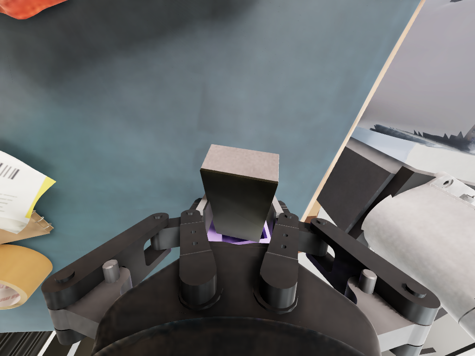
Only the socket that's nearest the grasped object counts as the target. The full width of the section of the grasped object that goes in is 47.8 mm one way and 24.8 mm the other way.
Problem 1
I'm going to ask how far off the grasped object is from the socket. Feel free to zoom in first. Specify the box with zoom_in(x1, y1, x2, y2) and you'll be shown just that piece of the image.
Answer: zoom_in(180, 150, 310, 280)
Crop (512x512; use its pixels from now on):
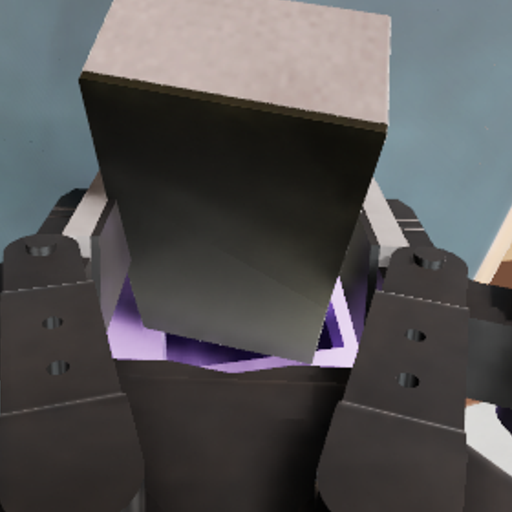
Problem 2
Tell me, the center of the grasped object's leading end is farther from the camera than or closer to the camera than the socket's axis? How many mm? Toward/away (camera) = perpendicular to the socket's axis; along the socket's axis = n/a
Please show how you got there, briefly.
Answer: Leading end at [235, 303], socket at [248, 311]
Gap along the axis ≈ 1.4 mm
Pushed straight in, it lands at [235, 305]
Its miss has a component of 5.8 px farther from the camera
Scale that way ≈ 3.39 px/mm
Offset = 5.8 / 3.39 = 1.7 mm
=> farther, 1.7 mm
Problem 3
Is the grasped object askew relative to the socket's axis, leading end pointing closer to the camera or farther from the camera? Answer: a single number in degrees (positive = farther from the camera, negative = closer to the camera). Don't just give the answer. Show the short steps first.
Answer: If it were straight, the grasped object would be seen about 21° from end-on
It's seen about 21° from end-on
Its rear end leans 21 - 21 = 0°
=> 0
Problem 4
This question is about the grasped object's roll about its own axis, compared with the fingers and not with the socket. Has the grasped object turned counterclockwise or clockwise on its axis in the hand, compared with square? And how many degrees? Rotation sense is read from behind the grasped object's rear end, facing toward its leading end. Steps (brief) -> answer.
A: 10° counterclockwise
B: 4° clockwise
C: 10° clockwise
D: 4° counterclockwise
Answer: Across its leading end, its midline runs from [155, 286] to [318, 321]
Square in the fingers, that would run from [153, 301] to [319, 306]
So it's rolled about 10° clockwise
=> C
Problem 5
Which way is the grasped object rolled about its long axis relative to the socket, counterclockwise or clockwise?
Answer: clockwise
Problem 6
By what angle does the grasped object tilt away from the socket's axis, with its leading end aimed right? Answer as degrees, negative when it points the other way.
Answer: -1
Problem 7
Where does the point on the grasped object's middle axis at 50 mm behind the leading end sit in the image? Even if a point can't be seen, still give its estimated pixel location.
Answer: [238, 222]
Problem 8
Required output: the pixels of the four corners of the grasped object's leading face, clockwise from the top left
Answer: [167, 248], [324, 280], [312, 365], [143, 328]
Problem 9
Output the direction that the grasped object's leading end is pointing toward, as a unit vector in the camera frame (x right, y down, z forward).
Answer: [0.00, 0.60, 0.80]
